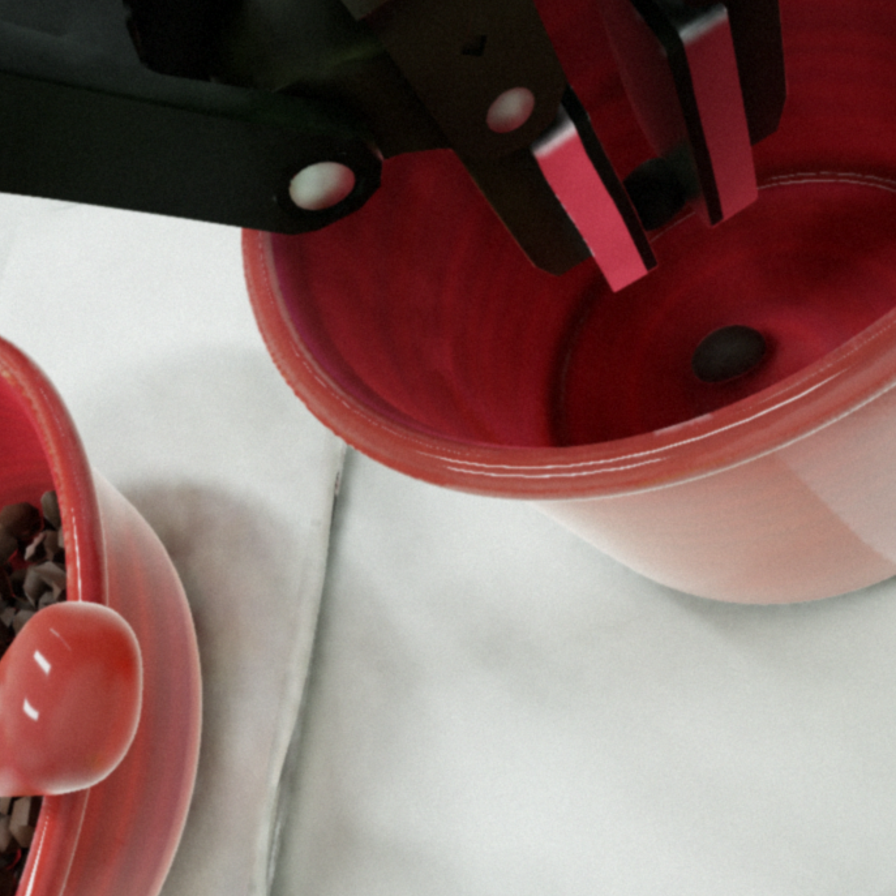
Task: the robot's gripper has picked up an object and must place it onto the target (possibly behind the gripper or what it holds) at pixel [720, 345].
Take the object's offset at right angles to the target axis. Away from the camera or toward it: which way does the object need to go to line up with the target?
toward

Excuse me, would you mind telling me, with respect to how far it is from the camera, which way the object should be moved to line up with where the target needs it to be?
Nearer the camera

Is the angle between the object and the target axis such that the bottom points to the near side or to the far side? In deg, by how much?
far side, 5°

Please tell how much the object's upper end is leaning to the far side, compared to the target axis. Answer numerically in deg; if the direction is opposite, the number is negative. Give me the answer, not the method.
-5

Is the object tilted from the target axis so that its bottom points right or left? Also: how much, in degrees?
left, 1°

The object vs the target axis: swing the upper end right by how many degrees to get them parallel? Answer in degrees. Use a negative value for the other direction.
-1
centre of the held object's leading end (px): [654, 202]
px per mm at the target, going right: 6.4
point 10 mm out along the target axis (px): [704, 318]
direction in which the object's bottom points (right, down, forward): [0.47, 0.24, 0.85]
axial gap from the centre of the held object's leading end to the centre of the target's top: 34 mm
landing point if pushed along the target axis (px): [718, 313]
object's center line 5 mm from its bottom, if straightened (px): [642, 182]
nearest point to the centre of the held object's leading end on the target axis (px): [655, 239]
